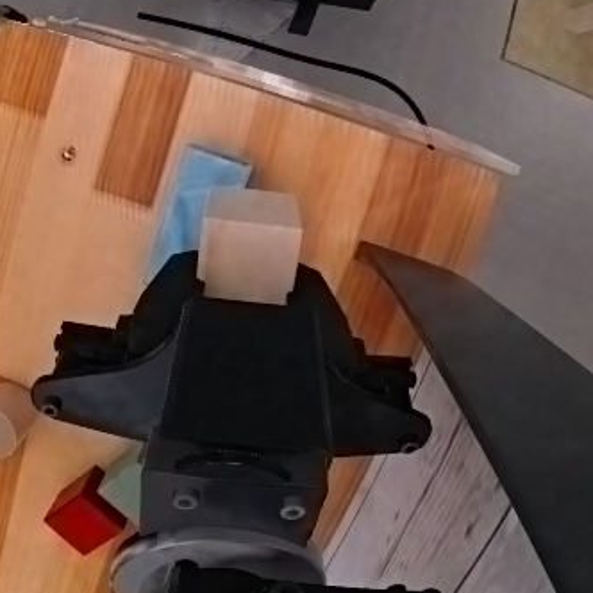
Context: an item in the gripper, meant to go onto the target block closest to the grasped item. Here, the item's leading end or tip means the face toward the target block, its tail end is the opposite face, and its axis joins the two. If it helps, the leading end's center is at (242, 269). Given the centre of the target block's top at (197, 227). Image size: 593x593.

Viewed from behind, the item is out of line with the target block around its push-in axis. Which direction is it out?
Counterclockwise

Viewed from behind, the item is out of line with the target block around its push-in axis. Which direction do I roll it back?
Clockwise

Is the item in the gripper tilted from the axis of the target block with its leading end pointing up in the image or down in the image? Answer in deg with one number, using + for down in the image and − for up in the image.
-15

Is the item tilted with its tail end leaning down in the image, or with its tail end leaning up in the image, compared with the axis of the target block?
Down

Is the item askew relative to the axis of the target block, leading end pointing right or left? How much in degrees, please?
Left, 1°

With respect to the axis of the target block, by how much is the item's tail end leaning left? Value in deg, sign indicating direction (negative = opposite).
-1

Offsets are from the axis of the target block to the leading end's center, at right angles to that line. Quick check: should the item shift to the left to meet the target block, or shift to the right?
It should shift to the left.

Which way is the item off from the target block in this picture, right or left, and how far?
Right, 19 mm

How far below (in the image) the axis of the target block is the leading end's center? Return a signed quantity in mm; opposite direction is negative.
10

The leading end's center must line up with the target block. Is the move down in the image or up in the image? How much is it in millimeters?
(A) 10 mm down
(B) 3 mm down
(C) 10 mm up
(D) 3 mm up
C

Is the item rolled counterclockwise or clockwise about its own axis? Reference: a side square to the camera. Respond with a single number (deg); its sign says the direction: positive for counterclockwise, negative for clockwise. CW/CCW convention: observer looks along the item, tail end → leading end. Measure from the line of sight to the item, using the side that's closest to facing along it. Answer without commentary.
-4

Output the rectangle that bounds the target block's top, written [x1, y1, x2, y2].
[140, 142, 256, 308]

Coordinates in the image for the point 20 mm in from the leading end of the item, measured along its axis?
(241, 299)

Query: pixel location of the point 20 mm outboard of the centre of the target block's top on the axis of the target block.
(190, 235)

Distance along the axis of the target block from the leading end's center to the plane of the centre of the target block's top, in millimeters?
Unclear from nearly end-on: roughly 19 to 43 mm. A look from the side would help.

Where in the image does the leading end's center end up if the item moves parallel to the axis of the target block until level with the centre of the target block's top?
(245, 253)

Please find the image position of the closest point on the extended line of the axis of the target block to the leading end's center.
(187, 239)

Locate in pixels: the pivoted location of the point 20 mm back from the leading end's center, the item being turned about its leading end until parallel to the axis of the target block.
(240, 284)
